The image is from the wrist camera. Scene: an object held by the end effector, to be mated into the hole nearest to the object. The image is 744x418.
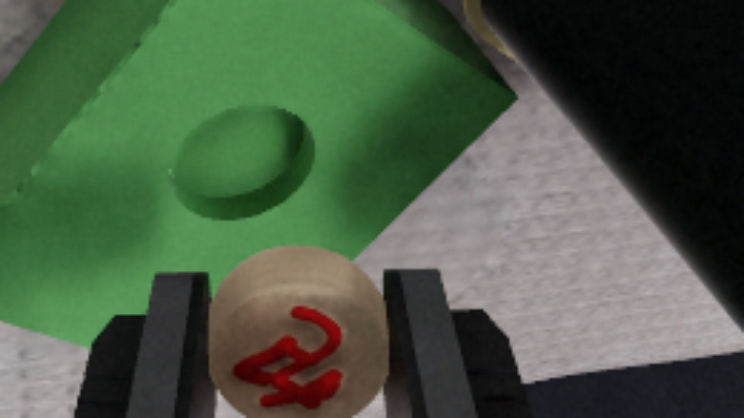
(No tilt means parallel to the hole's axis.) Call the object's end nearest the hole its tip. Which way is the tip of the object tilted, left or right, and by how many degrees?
Right, 12 degrees

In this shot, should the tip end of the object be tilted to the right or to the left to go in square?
It should be tilted to the left.

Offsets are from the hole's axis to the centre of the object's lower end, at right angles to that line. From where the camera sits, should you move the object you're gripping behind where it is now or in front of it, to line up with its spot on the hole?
Behind

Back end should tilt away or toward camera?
away
